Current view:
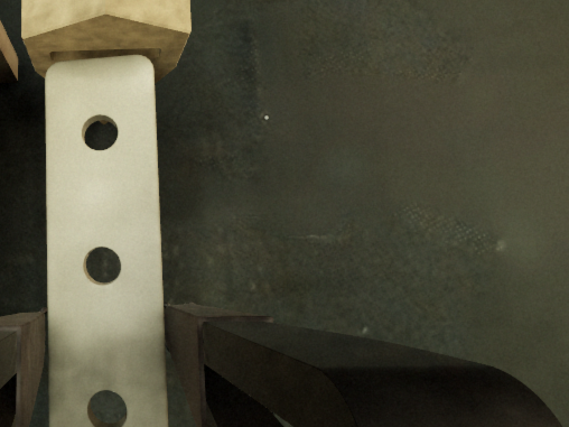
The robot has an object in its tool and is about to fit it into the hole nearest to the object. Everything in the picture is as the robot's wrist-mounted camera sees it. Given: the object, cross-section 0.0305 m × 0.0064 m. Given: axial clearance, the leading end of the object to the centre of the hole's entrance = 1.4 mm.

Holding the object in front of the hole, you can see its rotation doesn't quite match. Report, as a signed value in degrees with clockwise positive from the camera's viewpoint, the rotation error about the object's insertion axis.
-5 degrees

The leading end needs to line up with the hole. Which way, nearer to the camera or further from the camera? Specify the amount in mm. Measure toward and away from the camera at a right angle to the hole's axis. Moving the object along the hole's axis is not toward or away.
0 mm

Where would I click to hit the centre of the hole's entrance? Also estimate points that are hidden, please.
[104, 54]

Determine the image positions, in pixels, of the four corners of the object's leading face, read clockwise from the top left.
[49, 59], [148, 52], [148, 60], [54, 67]

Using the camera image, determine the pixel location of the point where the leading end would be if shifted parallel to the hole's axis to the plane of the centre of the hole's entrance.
[99, 55]

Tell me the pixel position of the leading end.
[99, 60]

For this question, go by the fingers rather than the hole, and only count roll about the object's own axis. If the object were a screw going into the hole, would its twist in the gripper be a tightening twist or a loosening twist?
It would be a loosening twist of 5 degrees.

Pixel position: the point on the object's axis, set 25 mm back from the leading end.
[101, 146]

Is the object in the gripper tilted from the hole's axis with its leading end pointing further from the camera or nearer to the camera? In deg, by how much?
0°

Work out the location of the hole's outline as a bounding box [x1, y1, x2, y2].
[48, 47, 162, 60]

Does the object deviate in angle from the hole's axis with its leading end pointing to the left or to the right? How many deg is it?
1° left

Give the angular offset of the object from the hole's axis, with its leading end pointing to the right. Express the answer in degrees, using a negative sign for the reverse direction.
-1
